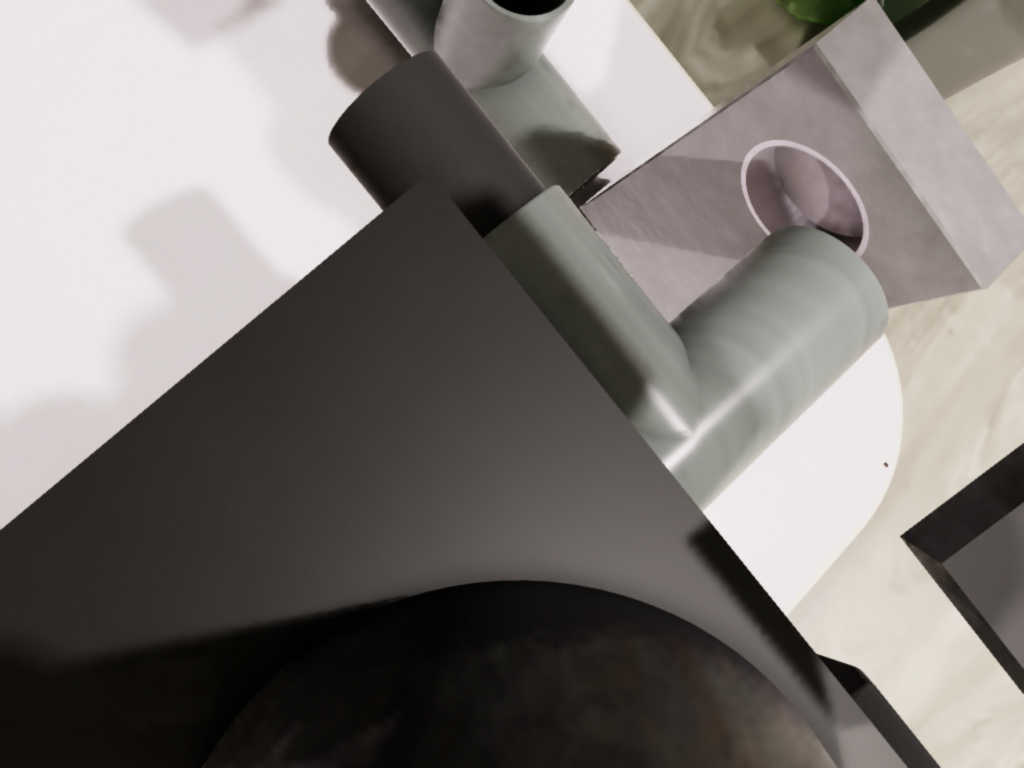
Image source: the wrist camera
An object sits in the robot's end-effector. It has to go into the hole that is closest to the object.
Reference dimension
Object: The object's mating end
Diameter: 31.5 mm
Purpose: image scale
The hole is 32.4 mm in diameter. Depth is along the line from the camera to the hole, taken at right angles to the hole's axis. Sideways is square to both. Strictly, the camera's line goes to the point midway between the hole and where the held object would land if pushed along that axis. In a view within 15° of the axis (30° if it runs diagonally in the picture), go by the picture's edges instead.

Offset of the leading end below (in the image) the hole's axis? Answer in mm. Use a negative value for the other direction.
16.2
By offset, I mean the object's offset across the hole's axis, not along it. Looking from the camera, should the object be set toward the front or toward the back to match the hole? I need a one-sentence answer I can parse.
It should be set toward the back.
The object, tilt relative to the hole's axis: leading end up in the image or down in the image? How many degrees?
Down, 1°
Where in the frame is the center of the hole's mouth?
[801, 206]
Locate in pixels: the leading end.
[824, 285]
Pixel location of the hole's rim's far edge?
[773, 236]
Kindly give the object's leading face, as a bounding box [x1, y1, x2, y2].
[764, 223, 890, 344]
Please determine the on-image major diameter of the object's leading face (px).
151 px
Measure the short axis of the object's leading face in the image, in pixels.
87 px
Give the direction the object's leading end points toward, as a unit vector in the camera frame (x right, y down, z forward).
[0.73, -0.63, 0.26]
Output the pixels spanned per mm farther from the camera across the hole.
2.7
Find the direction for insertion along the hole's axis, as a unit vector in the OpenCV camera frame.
[0.72, -0.64, 0.27]
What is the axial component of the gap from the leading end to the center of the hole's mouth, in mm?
19.0 mm
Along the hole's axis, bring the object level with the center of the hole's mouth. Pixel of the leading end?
[878, 232]
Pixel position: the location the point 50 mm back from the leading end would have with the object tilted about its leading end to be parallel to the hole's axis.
[664, 439]
